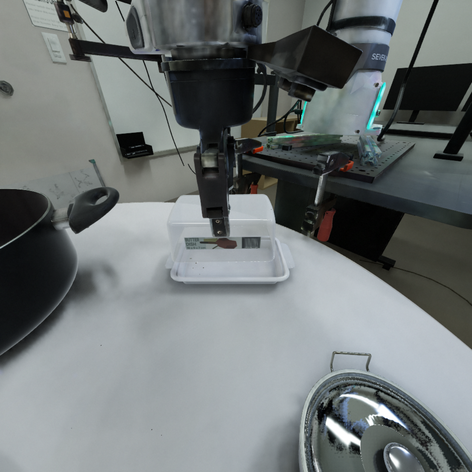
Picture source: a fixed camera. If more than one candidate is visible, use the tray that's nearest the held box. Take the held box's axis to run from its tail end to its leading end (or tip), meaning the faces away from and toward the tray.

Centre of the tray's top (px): (230, 254)
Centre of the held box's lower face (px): (224, 242)
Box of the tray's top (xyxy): [166, 235, 294, 279]
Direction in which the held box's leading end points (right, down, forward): [0.01, 0.79, 0.62]
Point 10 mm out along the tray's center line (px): (230, 249)
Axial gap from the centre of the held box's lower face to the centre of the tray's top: 8 mm
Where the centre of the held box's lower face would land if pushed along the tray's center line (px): (224, 246)

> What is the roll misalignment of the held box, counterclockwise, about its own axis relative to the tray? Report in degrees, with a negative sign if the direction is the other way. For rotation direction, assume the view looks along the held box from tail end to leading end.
0

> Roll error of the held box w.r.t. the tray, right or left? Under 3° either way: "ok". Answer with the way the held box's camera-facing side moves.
ok

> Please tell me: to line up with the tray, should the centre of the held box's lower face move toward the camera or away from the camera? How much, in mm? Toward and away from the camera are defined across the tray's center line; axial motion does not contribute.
Hard to tell from this view: somewhere between 26 mm toward and 16 mm toward. A closer look or another angle would help.

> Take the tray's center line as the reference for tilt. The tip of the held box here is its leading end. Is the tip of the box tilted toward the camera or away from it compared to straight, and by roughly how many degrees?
Away from the camera, 4°
